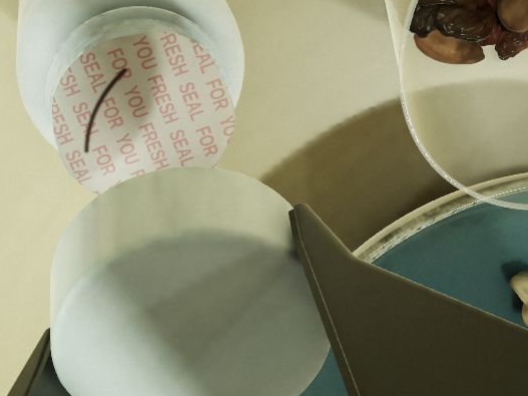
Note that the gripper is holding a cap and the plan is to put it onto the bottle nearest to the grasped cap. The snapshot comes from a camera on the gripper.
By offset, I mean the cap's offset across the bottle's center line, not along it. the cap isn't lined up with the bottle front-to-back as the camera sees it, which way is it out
back, away from the camera

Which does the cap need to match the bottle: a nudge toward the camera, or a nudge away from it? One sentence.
It needs a nudge toward the camera.

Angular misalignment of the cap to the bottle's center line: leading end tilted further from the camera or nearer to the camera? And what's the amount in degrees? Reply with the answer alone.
nearer, 4°

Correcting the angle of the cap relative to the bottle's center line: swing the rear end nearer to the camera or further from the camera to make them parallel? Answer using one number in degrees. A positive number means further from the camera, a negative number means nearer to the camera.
-4

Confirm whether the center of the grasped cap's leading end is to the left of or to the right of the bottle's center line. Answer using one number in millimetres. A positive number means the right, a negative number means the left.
0.4
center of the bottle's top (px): (146, 122)
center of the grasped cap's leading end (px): (183, 276)
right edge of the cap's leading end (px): (312, 250)
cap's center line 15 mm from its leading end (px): (193, 337)
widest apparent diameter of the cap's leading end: 263 px
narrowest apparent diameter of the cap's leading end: 204 px
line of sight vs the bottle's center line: 26°
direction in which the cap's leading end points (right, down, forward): [-0.12, -0.58, 0.80]
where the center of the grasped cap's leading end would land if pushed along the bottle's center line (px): (158, 165)
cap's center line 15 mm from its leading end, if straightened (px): (196, 331)
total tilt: 5°
